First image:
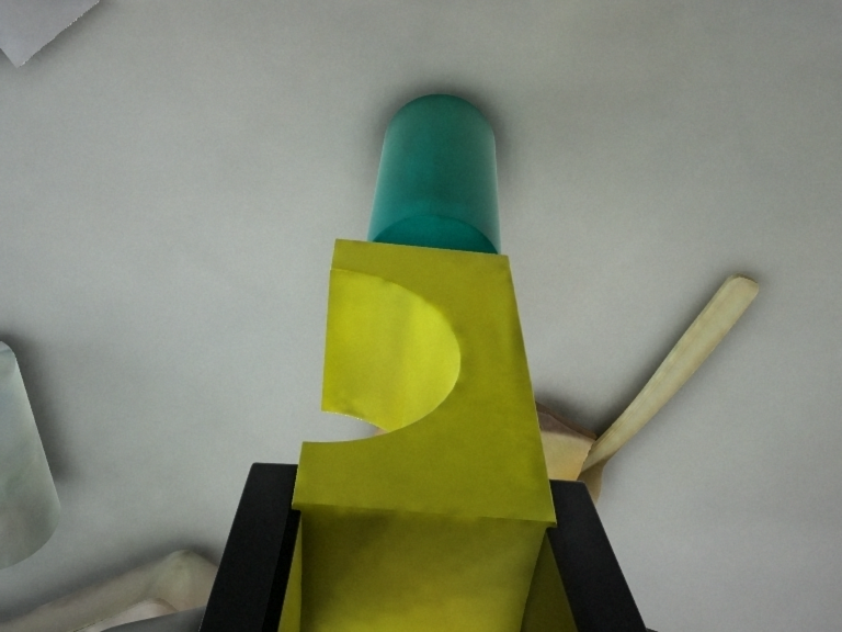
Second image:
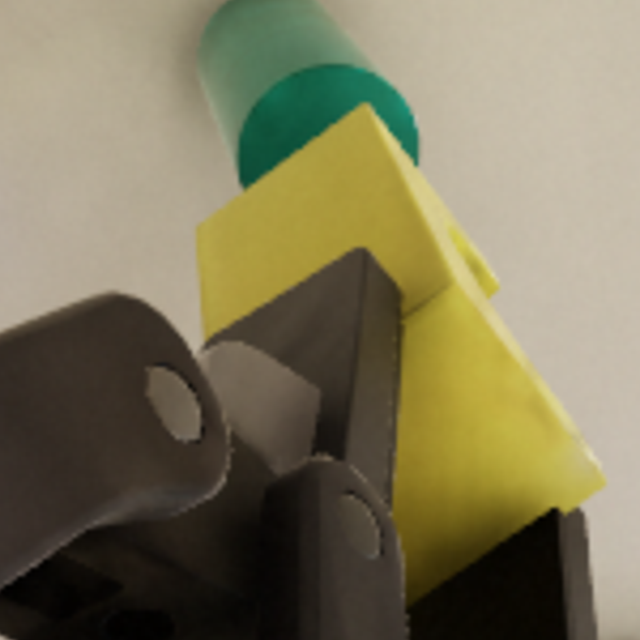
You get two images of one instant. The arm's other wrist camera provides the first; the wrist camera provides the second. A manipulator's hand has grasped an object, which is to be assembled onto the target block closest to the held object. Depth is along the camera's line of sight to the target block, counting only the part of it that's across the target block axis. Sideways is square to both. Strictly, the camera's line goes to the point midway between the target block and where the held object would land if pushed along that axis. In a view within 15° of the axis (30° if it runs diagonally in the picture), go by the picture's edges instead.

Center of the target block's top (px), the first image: (431, 278)
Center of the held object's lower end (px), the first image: (413, 318)
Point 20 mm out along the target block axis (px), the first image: (429, 340)
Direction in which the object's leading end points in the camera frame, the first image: [0.00, -0.55, 0.83]
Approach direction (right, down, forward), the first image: [0.03, -0.59, 0.80]
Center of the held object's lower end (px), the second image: (341, 244)
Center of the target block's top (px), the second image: (330, 156)
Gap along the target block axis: 21.1 mm
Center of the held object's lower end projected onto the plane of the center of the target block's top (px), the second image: (315, 193)
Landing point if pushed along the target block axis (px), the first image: (417, 254)

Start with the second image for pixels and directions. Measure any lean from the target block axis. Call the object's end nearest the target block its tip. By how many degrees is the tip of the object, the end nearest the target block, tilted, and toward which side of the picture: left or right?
4° to the right

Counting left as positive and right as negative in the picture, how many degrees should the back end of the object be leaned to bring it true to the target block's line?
-4°

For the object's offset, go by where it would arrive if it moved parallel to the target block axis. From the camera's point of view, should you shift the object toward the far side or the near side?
The near side

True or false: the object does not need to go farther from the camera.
True

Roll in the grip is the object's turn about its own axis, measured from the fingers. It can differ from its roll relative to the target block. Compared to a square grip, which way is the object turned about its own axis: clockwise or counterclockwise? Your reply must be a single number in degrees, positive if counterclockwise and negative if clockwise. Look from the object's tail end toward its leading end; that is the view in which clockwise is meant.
-1

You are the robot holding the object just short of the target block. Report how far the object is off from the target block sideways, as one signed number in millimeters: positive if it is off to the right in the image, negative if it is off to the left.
-4.7 mm
